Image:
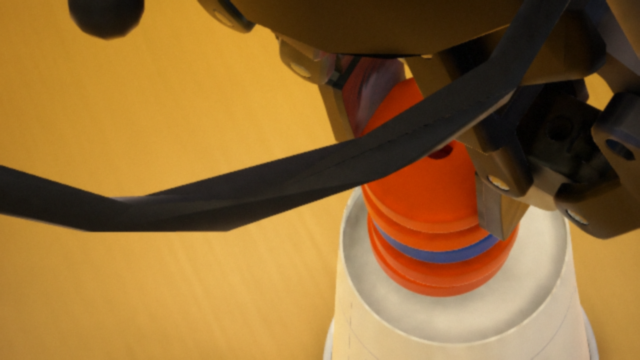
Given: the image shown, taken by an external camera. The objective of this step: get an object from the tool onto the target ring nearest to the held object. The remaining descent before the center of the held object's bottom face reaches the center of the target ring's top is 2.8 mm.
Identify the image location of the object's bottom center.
x=440, y=159
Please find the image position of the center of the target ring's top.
x=437, y=164
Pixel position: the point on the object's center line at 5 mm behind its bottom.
x=438, y=151
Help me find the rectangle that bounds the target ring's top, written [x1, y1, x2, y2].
[360, 96, 515, 237]
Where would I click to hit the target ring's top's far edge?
x=433, y=95
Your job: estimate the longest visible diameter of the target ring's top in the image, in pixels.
157
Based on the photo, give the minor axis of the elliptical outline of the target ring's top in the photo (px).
141
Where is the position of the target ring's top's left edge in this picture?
x=359, y=169
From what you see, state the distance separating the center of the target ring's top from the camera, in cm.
37.1 cm
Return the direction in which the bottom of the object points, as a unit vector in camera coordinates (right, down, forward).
[0.13, 0.36, 0.92]
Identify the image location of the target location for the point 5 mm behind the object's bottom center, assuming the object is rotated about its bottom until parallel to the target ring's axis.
x=439, y=150
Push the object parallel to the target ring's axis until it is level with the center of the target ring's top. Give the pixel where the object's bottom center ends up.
x=440, y=165
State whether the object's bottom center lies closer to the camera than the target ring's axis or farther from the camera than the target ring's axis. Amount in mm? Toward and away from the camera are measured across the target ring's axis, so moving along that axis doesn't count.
0.1 mm closer
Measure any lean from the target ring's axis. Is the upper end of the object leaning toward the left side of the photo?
Yes
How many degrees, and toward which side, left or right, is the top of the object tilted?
2 degrees, left
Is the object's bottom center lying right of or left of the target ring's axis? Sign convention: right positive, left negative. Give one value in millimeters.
0.7
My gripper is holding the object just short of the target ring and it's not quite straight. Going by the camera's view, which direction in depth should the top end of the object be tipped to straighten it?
Away from the camera
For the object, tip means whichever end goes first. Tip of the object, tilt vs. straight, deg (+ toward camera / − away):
-4°
